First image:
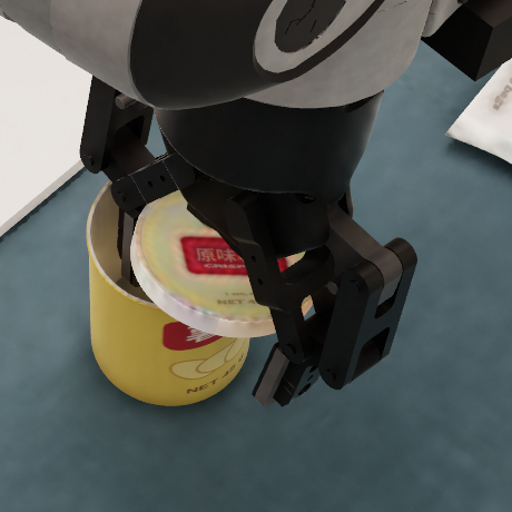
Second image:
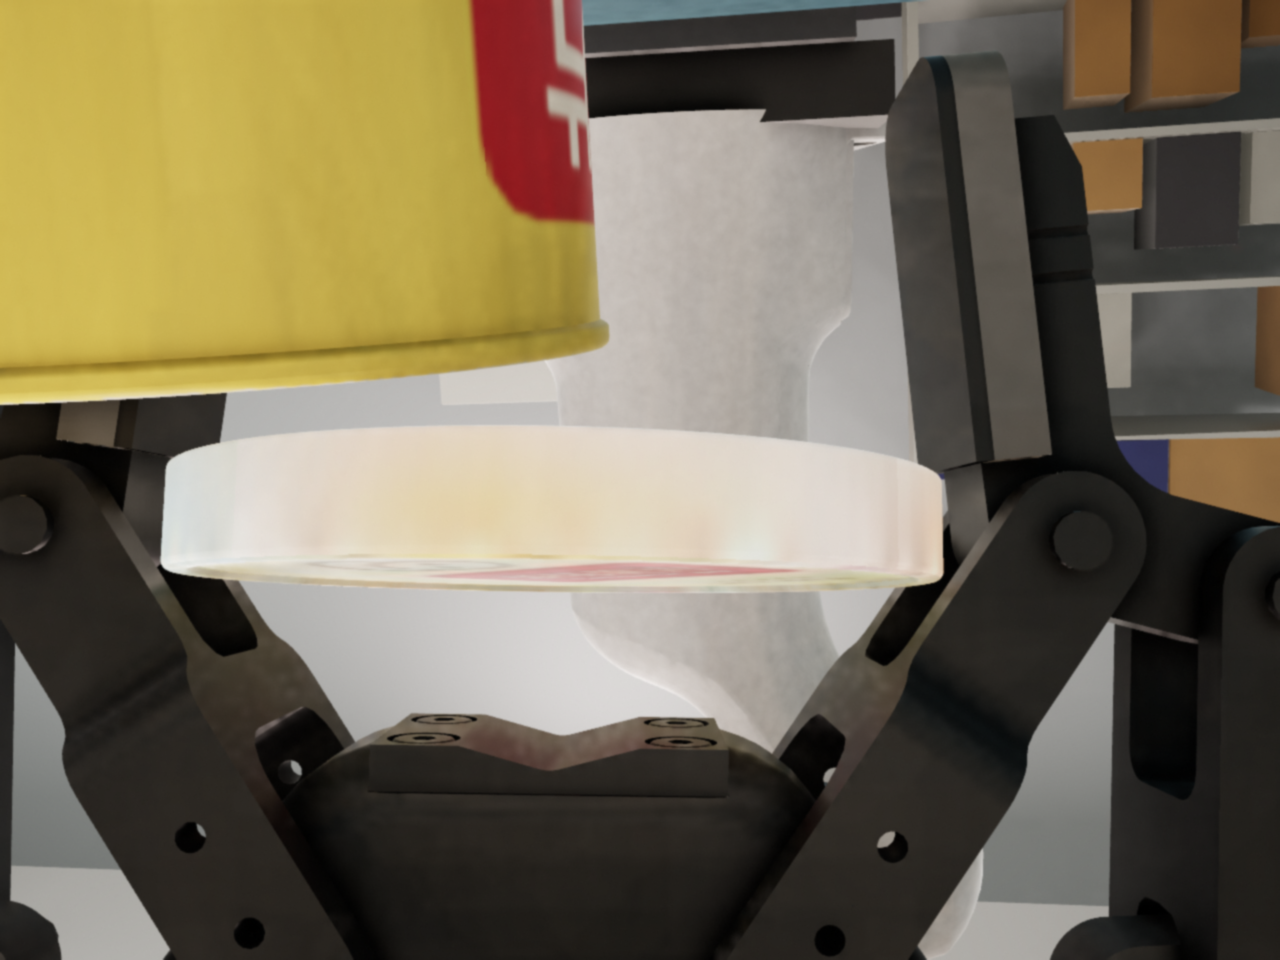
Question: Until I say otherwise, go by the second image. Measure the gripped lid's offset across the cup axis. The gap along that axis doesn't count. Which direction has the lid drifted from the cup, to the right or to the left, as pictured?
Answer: It has drifted to the right.
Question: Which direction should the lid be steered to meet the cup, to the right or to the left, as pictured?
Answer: It should be steered to the left.
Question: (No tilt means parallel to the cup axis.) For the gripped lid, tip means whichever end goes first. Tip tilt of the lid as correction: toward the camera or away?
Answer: As correction, the tip should be tilted 15.6° toward the camera.
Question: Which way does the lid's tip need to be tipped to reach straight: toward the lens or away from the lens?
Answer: Toward the lens, by 15.6°.
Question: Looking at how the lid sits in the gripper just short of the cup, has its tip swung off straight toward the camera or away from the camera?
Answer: Its tip has swung 15.6° away from the camera.
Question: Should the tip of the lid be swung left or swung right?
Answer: It should be swung left.
